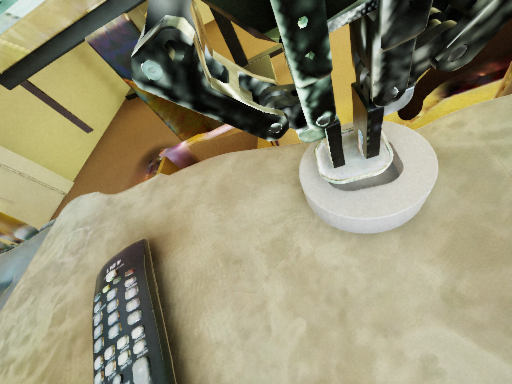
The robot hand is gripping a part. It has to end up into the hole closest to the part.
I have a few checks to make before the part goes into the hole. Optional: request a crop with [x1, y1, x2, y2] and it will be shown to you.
[290, 100, 440, 250]
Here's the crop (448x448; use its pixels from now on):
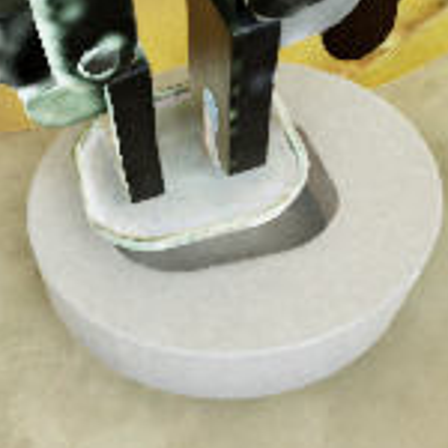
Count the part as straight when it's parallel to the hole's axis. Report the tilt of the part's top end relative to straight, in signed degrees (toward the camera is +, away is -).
+5°
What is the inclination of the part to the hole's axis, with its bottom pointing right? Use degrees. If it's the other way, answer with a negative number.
2
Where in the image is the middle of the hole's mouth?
x=208, y=187
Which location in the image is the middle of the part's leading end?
x=180, y=165
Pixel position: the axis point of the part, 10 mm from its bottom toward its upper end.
x=178, y=135
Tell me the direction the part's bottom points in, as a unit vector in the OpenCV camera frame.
[0.41, 0.42, 0.81]
